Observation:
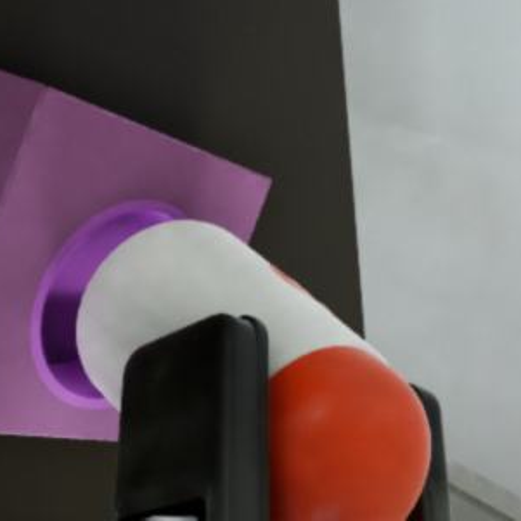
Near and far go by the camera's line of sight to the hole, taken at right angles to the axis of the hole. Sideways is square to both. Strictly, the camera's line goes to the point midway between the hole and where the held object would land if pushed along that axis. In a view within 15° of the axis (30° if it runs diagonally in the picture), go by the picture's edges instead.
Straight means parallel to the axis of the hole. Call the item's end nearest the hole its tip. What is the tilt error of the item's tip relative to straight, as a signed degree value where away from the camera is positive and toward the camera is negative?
+11°

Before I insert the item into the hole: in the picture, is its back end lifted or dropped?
Dropped

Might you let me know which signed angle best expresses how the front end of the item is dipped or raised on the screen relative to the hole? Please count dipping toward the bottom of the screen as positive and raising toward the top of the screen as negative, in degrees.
-8°

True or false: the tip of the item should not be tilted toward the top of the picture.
True

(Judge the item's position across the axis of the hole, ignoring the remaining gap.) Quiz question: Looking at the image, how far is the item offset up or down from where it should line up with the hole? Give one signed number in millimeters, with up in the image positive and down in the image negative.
+2.5 mm

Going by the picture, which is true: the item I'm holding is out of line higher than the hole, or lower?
higher
